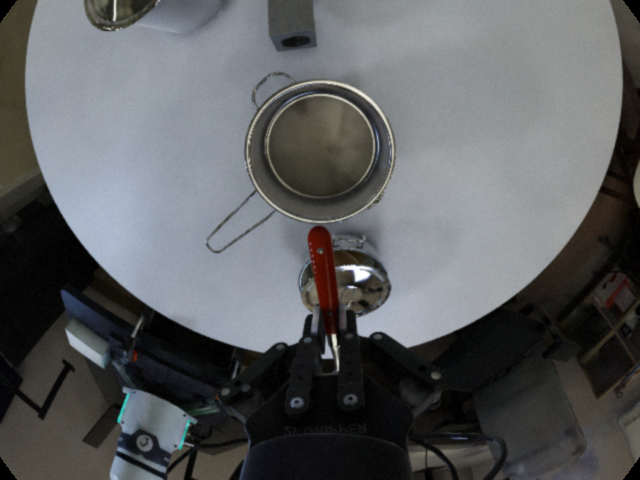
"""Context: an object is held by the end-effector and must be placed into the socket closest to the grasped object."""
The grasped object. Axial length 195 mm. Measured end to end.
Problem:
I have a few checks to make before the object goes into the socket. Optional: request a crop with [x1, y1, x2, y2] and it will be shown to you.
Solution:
[90, 20, 470, 400]
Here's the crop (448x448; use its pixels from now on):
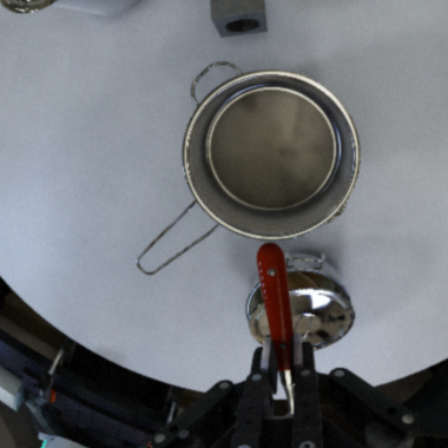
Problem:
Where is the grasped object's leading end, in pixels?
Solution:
[268, 242]
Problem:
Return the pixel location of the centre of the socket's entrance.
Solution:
[242, 25]
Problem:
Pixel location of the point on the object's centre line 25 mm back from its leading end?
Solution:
[274, 281]
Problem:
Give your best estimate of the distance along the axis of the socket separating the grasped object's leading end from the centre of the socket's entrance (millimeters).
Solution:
143
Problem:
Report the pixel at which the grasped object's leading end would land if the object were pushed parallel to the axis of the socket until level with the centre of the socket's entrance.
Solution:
[249, 23]
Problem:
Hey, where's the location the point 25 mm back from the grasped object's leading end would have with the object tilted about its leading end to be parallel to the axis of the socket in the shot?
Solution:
[271, 280]
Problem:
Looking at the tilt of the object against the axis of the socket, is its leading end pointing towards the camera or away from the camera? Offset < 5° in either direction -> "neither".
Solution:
neither
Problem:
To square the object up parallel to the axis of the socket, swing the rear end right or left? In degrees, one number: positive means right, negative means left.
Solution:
-4
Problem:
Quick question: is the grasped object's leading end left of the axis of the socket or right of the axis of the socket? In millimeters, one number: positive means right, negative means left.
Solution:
4
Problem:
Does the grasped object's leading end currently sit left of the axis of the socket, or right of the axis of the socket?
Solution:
Right
